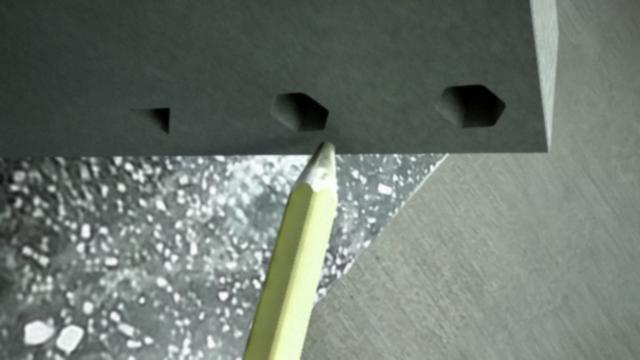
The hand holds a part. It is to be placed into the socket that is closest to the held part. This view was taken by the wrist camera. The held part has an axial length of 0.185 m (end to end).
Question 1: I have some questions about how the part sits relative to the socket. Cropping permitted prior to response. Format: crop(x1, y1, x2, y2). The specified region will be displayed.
crop(170, 70, 430, 330)
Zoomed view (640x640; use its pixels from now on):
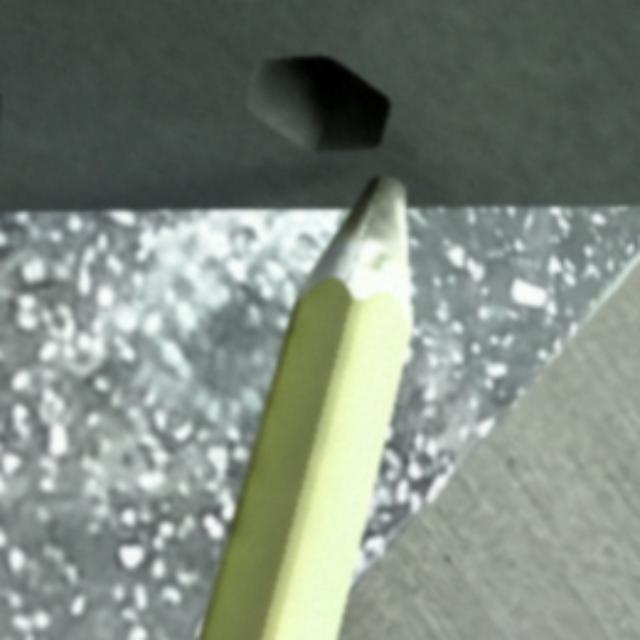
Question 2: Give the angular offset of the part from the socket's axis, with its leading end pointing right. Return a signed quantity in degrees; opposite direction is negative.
-1
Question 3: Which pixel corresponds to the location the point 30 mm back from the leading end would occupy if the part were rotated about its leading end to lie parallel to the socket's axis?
[271, 598]
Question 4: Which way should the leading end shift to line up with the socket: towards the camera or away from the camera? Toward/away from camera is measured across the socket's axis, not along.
Towards
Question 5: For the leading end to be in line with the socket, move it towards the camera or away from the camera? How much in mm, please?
Towards, 2.6 mm
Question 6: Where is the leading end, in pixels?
[388, 182]
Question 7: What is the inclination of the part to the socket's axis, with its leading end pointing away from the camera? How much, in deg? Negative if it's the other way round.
-1
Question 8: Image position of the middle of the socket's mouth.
[318, 105]
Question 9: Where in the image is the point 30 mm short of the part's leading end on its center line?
[276, 603]
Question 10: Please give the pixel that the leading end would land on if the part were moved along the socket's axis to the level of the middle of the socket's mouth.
[396, 153]
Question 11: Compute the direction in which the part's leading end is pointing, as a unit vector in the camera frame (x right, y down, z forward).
[0.22, -0.83, 0.52]
